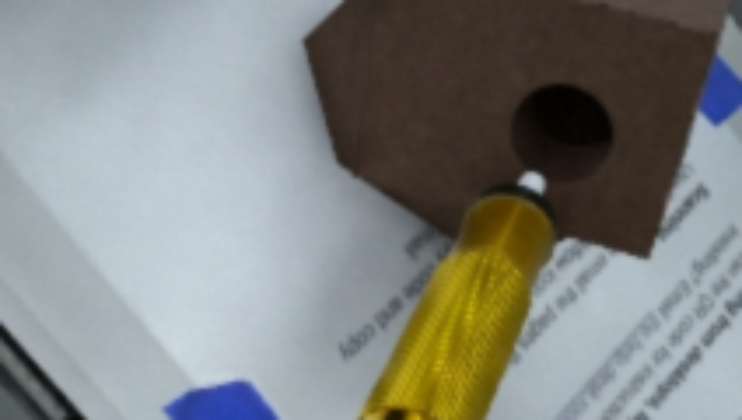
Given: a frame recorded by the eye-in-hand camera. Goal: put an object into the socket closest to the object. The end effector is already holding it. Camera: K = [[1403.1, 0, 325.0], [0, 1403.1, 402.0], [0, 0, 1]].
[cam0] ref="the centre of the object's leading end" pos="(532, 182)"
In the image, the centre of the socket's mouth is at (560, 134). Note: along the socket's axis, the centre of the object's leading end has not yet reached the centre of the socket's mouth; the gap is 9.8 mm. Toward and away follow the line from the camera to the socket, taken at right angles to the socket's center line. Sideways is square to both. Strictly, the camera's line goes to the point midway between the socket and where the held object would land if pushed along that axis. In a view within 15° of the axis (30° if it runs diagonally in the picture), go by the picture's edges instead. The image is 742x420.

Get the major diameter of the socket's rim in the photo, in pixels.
103 px

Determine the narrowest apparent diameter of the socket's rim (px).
97 px

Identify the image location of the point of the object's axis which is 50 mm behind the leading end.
(474, 306)

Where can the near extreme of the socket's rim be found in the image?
(585, 90)

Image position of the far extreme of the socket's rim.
(536, 175)

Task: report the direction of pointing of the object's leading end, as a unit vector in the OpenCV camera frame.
[0.33, -0.59, 0.74]

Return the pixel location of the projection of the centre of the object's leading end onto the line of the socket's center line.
(551, 149)

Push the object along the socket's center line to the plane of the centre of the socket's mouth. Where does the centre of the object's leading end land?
(542, 166)

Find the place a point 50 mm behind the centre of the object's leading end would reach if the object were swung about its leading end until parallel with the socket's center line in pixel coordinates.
(476, 279)

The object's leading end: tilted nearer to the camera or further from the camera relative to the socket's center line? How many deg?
Nearer, 6 degrees

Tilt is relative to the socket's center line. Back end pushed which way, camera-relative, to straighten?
Toward the camera.

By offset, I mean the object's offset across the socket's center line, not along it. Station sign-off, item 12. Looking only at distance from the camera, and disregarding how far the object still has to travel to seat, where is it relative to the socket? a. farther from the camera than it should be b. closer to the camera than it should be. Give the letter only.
a
